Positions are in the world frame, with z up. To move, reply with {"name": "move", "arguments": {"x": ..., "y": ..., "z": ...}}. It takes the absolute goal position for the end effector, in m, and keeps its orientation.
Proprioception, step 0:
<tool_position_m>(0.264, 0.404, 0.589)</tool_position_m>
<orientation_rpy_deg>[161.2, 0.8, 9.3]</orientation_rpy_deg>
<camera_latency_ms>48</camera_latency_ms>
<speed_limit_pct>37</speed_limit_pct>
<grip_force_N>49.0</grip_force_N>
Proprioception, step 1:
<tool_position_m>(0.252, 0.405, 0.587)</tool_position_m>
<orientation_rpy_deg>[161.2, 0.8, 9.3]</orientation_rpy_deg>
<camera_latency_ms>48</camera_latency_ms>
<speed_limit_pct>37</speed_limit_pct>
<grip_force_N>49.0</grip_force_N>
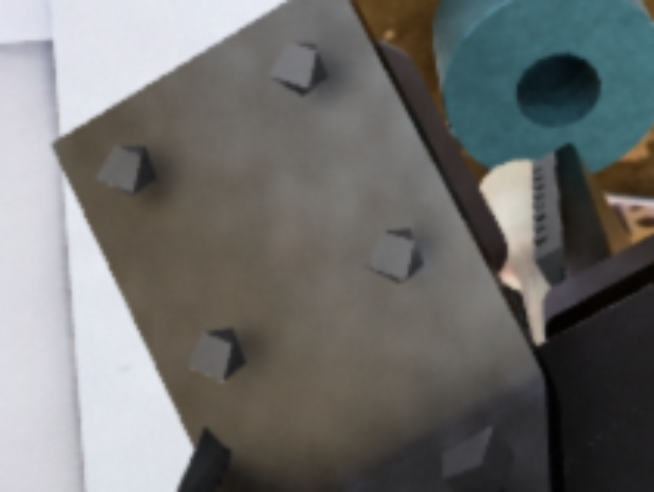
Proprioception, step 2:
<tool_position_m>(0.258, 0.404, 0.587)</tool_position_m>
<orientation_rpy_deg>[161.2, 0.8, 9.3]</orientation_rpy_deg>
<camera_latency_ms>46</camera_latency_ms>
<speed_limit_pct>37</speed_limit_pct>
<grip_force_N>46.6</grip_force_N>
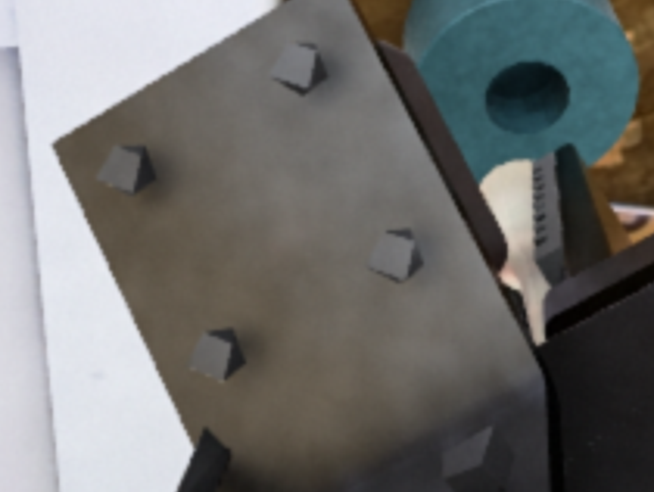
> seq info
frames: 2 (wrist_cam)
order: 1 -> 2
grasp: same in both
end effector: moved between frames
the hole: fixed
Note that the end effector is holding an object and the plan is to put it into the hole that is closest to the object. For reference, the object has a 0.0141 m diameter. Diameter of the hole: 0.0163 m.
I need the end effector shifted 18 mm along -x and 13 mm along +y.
{"name": "move", "arguments": {"x": 0.240, "y": 0.417, "z": 0.587}}

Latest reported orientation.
[161.2, 0.8, 9.3]

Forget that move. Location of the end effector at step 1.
(0.252, 0.405, 0.587)

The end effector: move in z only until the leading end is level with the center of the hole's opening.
{"name": "move", "arguments": {"x": 0.258, "y": 0.404, "z": 0.558}}
